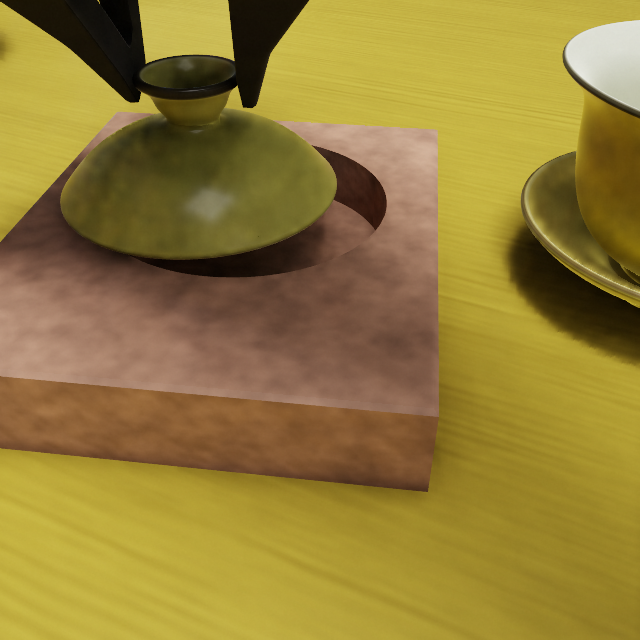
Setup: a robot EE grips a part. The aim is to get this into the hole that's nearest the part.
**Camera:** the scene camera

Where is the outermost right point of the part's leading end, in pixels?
(335, 178)
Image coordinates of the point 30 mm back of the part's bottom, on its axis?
(189, 82)
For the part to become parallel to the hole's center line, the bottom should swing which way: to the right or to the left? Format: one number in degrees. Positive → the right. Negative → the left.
-1
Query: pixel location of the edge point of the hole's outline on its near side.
(254, 276)
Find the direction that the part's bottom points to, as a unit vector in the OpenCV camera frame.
[0.01, 0.80, 0.60]
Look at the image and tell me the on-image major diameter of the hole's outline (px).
289 px
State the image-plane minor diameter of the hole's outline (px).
137 px
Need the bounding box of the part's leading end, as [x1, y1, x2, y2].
[61, 133, 336, 261]
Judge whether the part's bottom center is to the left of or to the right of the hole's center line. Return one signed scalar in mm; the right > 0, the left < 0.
-11.6
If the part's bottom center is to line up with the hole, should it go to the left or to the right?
Right
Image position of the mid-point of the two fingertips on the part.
(194, 87)
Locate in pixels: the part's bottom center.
(201, 188)
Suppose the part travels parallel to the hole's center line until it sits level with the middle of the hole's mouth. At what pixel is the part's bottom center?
(202, 191)
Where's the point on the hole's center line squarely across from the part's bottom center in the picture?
(243, 193)
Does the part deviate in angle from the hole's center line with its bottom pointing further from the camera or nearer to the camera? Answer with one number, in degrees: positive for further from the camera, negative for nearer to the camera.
0
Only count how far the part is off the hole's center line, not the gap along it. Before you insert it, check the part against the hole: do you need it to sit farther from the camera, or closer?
Closer
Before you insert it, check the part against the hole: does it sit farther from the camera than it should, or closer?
Farther
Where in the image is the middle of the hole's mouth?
(244, 197)
